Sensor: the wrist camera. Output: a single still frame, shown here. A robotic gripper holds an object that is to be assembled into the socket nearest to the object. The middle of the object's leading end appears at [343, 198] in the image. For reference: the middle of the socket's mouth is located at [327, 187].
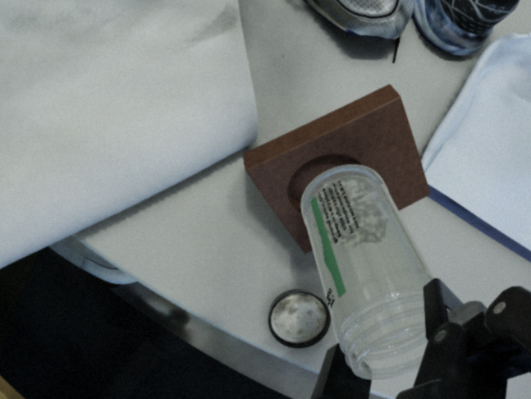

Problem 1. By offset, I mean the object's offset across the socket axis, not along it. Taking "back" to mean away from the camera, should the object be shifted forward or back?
back
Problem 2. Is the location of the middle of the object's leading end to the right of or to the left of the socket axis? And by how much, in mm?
6 mm right
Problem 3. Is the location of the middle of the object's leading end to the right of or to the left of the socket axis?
Right
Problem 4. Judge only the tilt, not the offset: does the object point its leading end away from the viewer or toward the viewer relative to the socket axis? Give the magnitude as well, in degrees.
2 degrees away
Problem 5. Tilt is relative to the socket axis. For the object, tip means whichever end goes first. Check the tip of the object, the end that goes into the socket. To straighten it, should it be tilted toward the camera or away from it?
Toward the camera
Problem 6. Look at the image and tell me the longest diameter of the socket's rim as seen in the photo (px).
82
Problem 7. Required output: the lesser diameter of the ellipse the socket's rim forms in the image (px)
59
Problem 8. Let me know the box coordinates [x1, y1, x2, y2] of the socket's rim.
[287, 153, 366, 216]
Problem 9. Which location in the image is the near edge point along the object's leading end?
[330, 166]
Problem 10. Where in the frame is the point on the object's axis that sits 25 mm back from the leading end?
[355, 228]
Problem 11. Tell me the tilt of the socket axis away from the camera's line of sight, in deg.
43
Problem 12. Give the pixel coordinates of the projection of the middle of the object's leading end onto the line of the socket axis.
[336, 210]
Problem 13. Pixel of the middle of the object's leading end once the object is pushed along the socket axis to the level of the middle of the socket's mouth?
[333, 174]
